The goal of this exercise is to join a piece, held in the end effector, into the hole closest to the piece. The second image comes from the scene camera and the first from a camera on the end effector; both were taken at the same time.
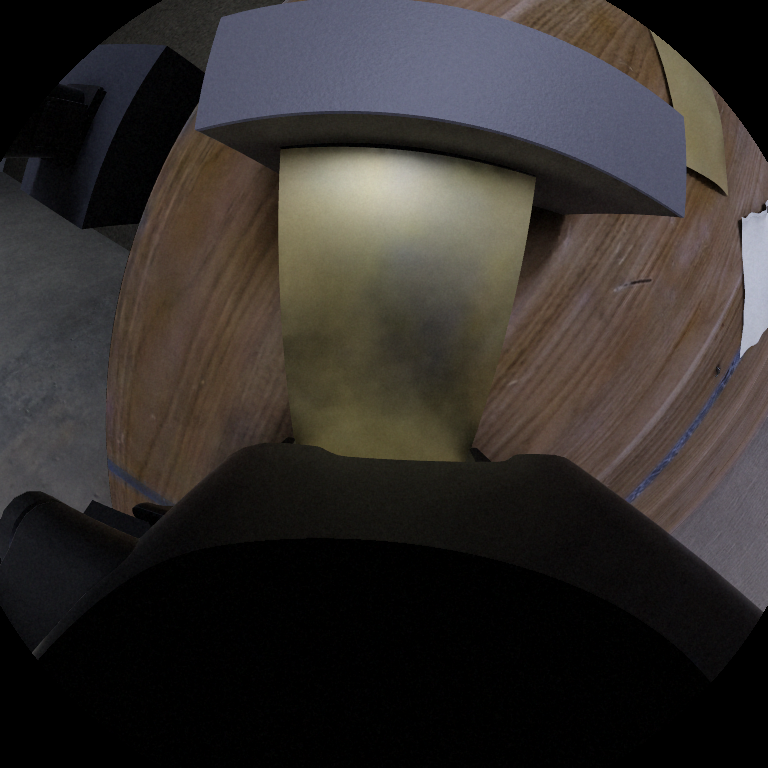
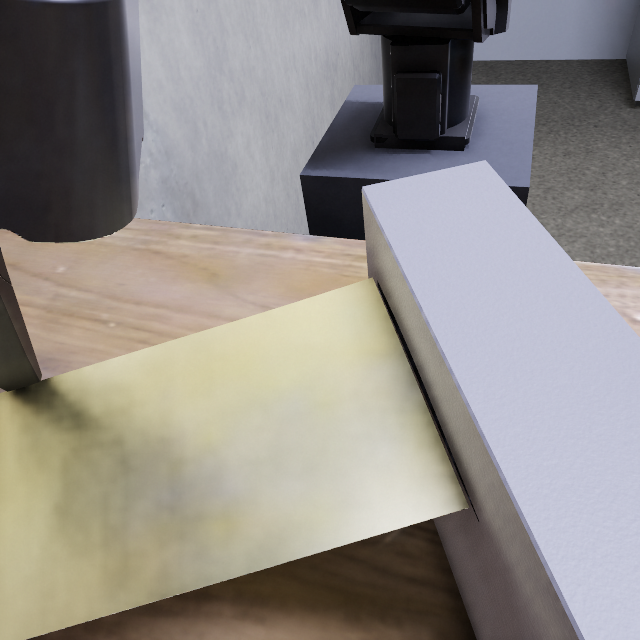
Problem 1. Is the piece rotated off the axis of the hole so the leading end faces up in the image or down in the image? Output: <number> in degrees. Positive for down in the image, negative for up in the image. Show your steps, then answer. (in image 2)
Leading end at [411, 369]
50 mm back along its center line: [237, 422]
If it were straight, that would be at [231, 411]
The difference has a component of 11.9 px down in the image
At about 3.73 px/mm, that's 11.9 / 3.73 = 3.2 mm
Its back end leans asin(3.2 / 50) = 4° that way, so its leading end points up in the image
Answer: -4

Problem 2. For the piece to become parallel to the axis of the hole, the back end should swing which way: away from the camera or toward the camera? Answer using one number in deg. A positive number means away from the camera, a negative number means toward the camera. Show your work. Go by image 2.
If it were straight, the piece would be seen about 79° from end-on
It's seen about 83° from end-on
Its back end leans 83 - 79 = 4° away from the camera, so its leading end points toward the camera
Answer: -4

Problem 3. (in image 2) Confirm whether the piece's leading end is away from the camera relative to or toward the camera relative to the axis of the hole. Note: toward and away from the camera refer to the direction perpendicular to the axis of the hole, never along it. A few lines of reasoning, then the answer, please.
Image 2: leading end at [411, 369], hole at [418, 375]
Image 1: leading end at [413, 151], hole at [413, 148]
Let g be the gap along the axis, d the offset away from image 2's camera, and s the offset downward in image 2
s ≈ -2.0 mm
In image 2 it looks 1.2 mm out along the axis: 0.98 g + 0.2 d = 1.2
In image 1 it looks 0.1 mm across the axis (right is positive): -0.66 d + 0.75 s = 0.1
Solving: g = 1.7 mm, d = -2.4 mm
Answer: toward
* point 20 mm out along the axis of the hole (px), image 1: [407, 207]
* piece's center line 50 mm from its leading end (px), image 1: [398, 302]
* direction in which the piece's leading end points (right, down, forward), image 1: [0.08, -0.84, -0.54]
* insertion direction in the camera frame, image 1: [0.08, -0.89, -0.45]
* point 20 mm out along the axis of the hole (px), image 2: [348, 392]
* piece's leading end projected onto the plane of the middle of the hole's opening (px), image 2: [418, 368]
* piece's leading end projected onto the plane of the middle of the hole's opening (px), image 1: [413, 145]

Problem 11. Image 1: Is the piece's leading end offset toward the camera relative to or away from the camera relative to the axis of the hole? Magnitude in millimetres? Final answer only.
toward, 3.1 mm

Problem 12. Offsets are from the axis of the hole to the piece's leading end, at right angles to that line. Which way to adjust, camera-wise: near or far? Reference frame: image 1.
Far.
